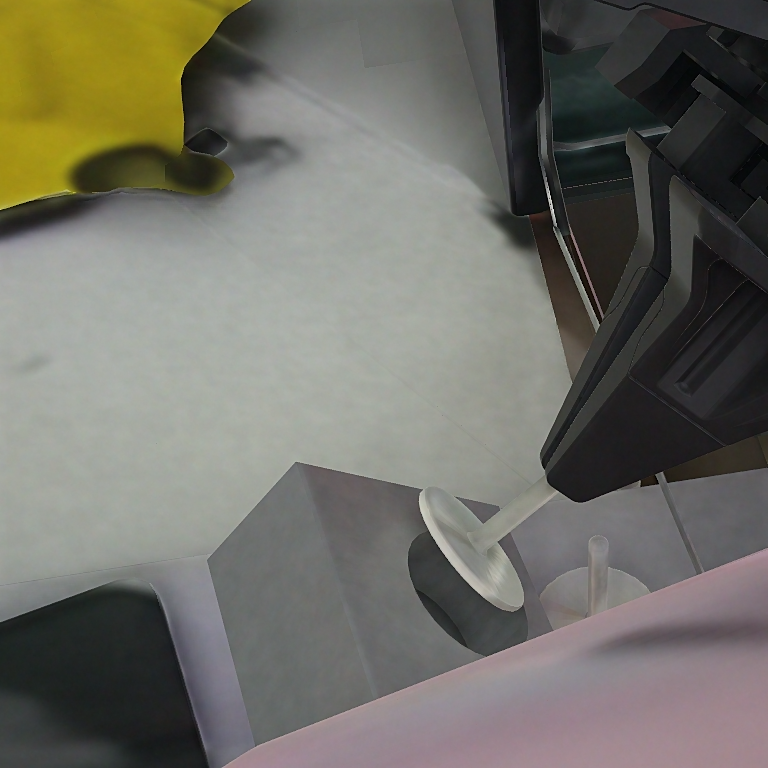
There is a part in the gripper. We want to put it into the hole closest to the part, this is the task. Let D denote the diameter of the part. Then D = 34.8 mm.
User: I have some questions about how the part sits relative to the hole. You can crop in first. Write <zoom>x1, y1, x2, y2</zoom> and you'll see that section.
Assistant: <zoom>250, 370, 540, 660</zoom>
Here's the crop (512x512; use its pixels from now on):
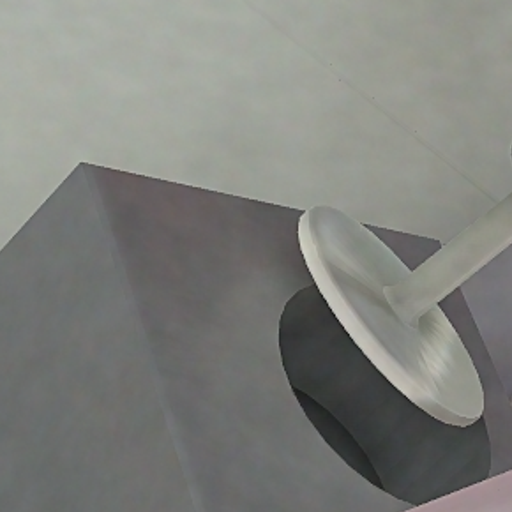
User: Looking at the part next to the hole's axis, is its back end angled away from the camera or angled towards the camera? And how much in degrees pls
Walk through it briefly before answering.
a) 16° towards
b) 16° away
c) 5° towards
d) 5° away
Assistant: If it were straight, the part would be seen about 58° from end-on
It's seen about 74° from end-on
Its back end leans 74 - 58 = 16° away from the camera, so its leading end points towards the camera
Answer: b
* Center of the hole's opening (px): [386, 392]
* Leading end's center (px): [385, 318]
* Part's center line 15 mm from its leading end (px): [472, 249]
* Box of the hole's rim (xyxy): [278, 283, 490, 509]
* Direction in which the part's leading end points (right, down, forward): [-0.73, 0.63, 0.25]
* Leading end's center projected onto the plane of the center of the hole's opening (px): [351, 350]
